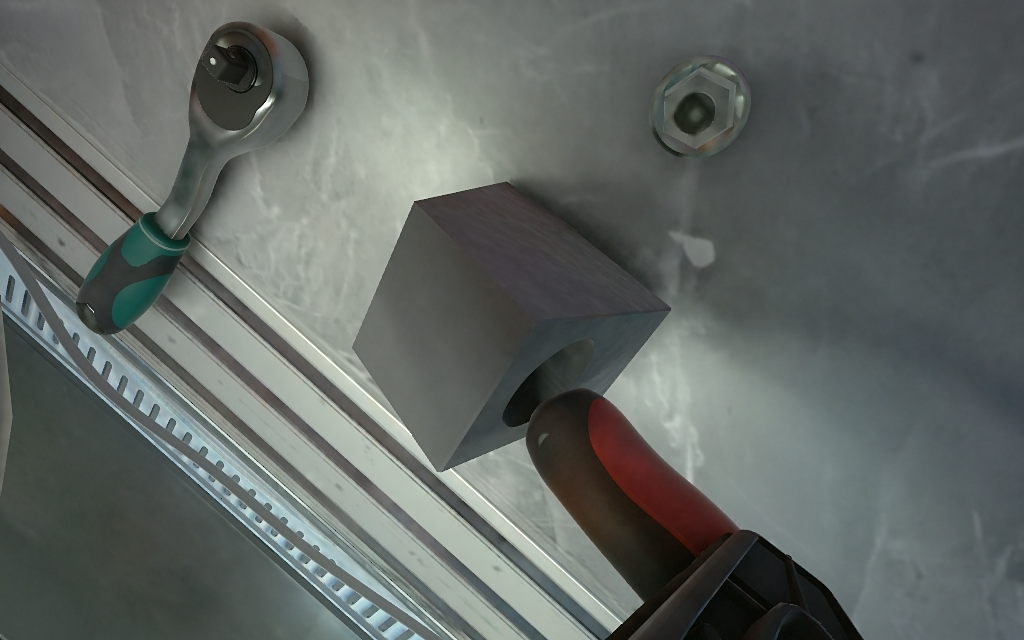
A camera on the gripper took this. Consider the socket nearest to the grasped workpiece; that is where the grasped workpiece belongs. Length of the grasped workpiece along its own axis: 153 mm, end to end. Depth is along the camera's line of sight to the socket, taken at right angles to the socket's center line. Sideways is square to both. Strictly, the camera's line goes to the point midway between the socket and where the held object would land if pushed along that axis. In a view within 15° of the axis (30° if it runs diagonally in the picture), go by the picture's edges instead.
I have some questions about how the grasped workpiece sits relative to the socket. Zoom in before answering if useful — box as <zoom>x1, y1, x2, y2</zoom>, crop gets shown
<zoom>390, 260, 740, 610</zoom>
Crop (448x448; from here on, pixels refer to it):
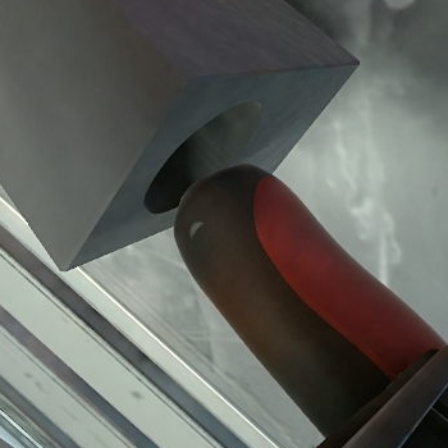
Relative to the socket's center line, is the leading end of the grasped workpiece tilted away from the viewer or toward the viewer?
Toward
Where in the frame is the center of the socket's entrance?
(205, 159)
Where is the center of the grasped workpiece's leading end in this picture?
(199, 186)
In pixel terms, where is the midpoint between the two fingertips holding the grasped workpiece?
(443, 447)
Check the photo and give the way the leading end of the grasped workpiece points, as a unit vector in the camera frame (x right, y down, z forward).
[-0.63, -0.65, 0.43]
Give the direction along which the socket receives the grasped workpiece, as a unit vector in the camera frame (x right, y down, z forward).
[-0.62, -0.64, 0.46]
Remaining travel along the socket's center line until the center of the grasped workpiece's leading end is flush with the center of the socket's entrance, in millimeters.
2.6 mm
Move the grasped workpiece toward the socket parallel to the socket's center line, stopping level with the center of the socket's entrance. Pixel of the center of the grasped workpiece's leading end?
(188, 175)
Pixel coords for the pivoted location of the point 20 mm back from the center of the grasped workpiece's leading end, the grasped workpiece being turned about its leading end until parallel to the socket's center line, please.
(291, 288)
